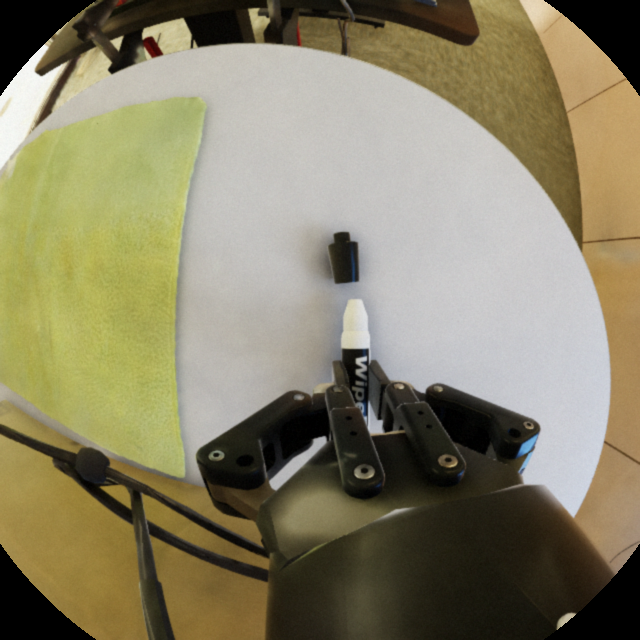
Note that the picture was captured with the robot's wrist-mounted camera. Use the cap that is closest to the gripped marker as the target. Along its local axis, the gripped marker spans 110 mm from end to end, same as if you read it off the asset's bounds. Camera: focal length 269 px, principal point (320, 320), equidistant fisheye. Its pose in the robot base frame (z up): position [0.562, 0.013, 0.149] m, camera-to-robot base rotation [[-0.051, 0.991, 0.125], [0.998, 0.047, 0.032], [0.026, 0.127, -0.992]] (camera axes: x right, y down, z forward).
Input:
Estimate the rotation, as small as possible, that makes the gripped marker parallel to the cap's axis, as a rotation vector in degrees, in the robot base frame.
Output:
[-1, 9, 6]
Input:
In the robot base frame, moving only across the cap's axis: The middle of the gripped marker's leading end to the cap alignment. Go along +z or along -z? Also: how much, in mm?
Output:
Can't tell exactly from this view: somewhere between 8.0 mm -z and 12.0 mm +z. A closer look or another angle would help.
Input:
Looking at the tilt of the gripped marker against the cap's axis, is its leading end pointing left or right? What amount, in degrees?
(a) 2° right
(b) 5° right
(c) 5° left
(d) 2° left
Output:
b
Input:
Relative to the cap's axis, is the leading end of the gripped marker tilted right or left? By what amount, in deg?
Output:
5° right
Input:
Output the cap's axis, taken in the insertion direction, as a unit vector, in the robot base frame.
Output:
[-0.99, -0.16, 0.01]
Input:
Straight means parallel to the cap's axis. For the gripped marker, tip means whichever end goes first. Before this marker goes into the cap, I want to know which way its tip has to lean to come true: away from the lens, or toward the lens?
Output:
Toward the lens
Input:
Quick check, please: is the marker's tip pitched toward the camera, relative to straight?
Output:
No
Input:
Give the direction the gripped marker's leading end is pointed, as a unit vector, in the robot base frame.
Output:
[-0.99, -0.05, -0.15]
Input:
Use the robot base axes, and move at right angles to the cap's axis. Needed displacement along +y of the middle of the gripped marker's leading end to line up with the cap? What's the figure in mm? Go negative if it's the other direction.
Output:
-3.5
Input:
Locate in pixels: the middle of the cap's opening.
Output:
(346, 282)
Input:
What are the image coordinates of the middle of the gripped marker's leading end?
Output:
(355, 299)
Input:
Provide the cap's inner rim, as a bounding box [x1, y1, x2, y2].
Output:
[334, 280, 358, 283]
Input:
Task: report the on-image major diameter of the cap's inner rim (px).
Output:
24
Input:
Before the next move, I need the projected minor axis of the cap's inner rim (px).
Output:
0
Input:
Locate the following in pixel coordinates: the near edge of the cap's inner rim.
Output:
(346, 282)
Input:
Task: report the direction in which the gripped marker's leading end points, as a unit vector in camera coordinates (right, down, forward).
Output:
[-0.01, -1.00, 0.02]
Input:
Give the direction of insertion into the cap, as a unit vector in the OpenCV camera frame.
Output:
[-0.11, -0.98, -0.14]
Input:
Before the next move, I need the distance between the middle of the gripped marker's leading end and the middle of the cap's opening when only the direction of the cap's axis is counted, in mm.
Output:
11.1
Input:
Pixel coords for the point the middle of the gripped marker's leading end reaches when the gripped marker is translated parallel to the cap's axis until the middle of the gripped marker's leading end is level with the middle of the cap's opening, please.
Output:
(353, 281)
